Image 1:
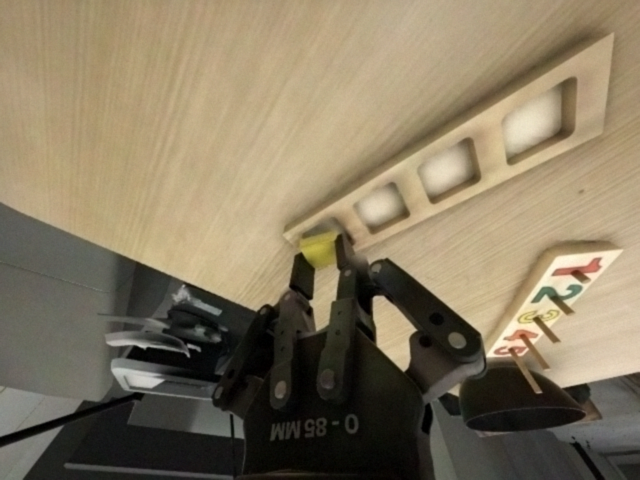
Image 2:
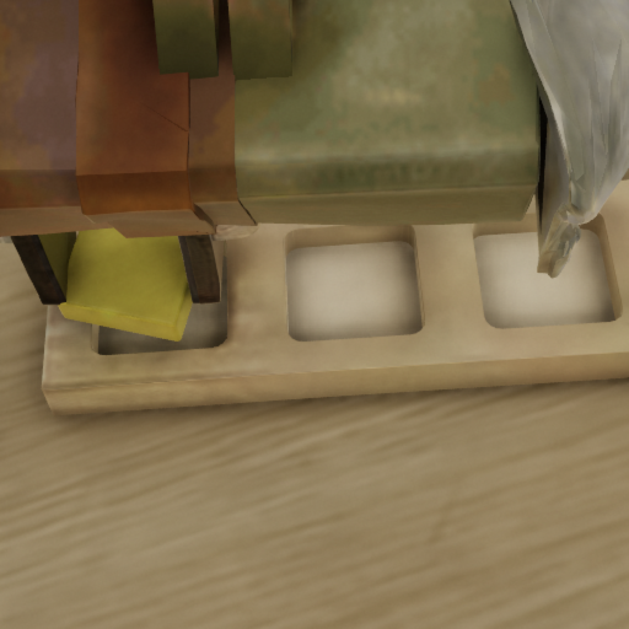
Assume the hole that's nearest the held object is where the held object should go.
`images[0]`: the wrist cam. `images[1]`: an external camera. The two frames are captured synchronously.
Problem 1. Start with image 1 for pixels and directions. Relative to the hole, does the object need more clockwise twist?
No.
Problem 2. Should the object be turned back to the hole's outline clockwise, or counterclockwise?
counterclockwise
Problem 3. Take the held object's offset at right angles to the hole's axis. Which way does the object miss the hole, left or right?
left
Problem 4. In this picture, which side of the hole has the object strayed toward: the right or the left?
It has strayed toward the left.
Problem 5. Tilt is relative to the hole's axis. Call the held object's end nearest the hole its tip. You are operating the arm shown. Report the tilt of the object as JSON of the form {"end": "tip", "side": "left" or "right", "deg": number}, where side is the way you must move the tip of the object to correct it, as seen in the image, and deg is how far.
{"end": "tip", "side": "right", "deg": 4}
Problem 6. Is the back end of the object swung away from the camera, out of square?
Yes
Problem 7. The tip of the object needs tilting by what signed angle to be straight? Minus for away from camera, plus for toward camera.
-8°
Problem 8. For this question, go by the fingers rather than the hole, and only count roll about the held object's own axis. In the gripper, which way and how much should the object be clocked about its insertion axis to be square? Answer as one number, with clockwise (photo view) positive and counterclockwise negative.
-14°
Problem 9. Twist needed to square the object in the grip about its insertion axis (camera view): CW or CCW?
CCW
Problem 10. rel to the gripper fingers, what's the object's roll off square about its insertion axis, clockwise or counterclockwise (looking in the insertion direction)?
clockwise
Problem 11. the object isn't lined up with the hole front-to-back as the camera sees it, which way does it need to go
forward, toward the camera
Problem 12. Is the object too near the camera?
No
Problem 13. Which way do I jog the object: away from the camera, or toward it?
toward
